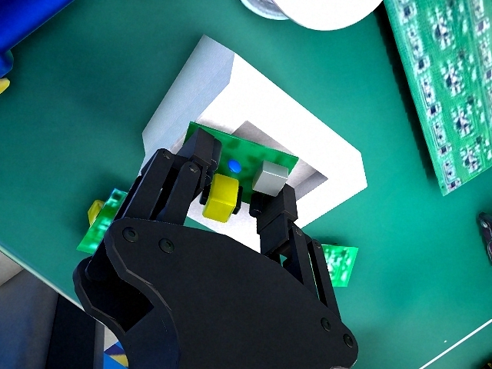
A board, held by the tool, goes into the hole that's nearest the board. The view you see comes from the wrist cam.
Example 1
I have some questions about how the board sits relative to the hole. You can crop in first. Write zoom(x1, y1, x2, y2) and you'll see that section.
zoom(80, 10, 380, 310)
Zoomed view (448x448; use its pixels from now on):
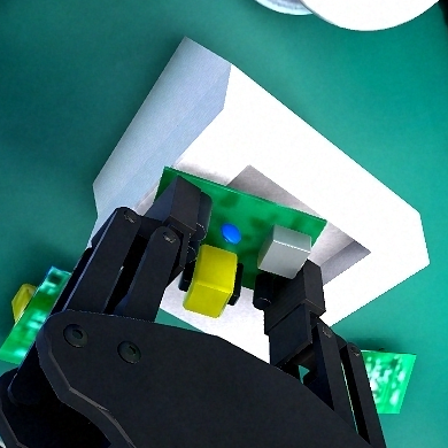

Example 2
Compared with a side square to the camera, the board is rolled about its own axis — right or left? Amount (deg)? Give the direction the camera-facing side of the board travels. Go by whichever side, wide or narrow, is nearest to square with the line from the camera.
11 degrees right

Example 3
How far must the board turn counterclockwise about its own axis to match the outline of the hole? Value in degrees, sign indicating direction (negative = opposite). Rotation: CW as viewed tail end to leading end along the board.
-20

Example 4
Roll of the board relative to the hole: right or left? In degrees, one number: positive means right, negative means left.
-20

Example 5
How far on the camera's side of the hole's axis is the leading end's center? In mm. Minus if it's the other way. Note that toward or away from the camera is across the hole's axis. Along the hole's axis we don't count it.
+5.6

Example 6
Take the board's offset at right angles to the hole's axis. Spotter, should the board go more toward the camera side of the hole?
No

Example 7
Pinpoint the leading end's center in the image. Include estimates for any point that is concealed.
[228, 236]

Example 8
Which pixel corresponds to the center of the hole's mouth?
[272, 244]

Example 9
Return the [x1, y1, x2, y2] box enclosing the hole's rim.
[172, 163, 372, 308]

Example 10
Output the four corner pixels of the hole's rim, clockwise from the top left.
[172, 237], [249, 163], [372, 252], [290, 308]

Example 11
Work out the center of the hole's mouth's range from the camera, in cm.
18.4 cm

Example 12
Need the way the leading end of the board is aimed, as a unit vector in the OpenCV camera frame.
[0.09, -0.71, 0.70]

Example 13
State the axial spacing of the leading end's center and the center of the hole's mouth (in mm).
4.2

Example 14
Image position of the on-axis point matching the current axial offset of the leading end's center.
[271, 254]

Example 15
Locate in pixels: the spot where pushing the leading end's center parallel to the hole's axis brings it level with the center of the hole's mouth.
[229, 227]

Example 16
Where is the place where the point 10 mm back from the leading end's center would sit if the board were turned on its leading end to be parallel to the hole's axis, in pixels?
[225, 260]
